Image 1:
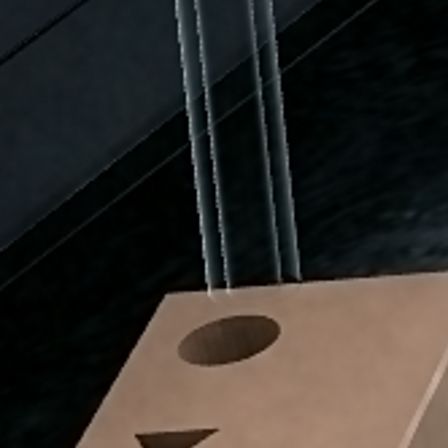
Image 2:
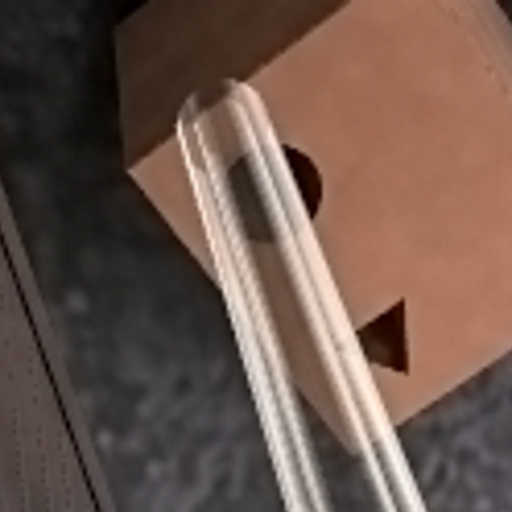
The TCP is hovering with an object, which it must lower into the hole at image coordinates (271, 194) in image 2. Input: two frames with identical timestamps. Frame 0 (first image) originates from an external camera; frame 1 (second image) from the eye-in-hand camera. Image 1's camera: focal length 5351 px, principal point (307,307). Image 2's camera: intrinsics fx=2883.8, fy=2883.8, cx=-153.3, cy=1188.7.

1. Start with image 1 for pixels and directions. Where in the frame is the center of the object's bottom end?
(254,289)

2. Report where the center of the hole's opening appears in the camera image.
(228,340)

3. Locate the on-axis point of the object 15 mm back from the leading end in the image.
(240,161)

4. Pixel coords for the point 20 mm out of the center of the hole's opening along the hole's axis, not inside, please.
(186,174)

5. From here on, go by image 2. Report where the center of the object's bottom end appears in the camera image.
(222,127)

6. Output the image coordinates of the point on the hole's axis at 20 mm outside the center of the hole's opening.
(284,273)

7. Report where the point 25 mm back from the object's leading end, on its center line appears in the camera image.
(245,194)

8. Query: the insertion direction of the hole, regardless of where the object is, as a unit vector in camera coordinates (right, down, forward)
[0.04, -0.68, 0.73]

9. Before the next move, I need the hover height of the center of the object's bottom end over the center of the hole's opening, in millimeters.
0.8

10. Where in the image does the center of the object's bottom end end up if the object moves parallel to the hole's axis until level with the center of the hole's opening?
(222,124)

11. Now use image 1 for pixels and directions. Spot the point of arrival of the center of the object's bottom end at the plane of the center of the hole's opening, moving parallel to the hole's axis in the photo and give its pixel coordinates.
(256,295)

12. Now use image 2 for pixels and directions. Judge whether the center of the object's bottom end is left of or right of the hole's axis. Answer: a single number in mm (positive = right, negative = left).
-4.1

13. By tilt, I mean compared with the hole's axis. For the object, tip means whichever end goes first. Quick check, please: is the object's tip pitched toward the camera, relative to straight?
No

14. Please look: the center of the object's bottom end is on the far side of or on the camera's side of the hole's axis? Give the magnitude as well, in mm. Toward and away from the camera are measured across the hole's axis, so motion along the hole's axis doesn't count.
9.1 mm to the camera's side

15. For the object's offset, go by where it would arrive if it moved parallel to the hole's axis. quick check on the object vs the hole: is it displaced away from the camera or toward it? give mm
toward the camera, 9.1 mm

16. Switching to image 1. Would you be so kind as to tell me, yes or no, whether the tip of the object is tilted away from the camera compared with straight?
No
